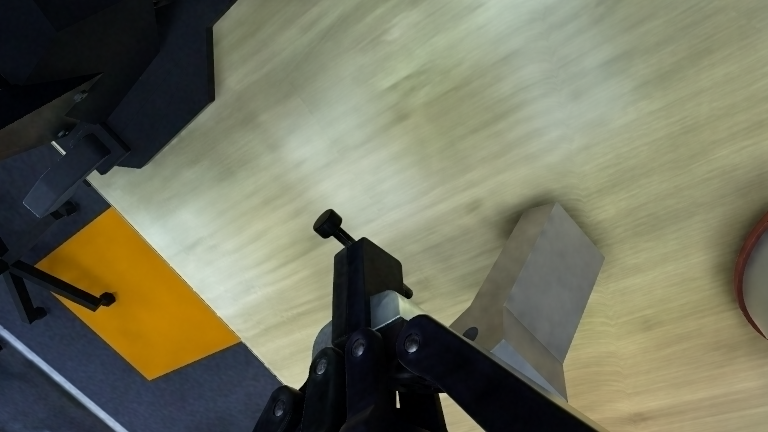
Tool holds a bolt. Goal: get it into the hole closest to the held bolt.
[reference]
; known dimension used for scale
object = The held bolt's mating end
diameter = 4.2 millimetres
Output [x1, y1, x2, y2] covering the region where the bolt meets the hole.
[370, 260, 500, 390]
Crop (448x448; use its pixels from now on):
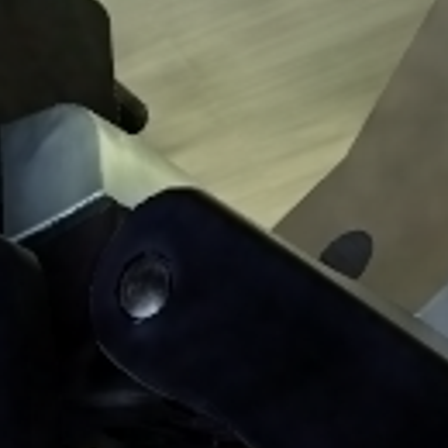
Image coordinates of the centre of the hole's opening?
[342, 262]
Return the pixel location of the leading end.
[138, 123]
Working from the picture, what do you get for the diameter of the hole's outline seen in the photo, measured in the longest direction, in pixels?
78
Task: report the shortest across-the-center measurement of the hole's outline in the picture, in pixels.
44
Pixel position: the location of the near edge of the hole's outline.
[359, 277]
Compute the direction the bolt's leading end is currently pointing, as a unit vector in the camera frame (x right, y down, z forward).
[0.67, 0.63, 0.39]
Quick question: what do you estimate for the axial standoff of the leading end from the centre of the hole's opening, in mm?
31.3
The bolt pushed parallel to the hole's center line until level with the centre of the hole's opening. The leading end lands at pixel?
[319, 294]
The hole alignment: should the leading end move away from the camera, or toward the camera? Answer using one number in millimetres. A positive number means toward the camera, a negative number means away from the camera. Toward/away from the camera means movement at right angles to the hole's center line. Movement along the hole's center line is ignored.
-0.9
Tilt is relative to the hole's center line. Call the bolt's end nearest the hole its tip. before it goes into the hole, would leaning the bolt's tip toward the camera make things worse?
no
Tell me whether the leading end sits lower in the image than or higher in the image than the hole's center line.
Lower
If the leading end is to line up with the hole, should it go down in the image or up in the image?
Up
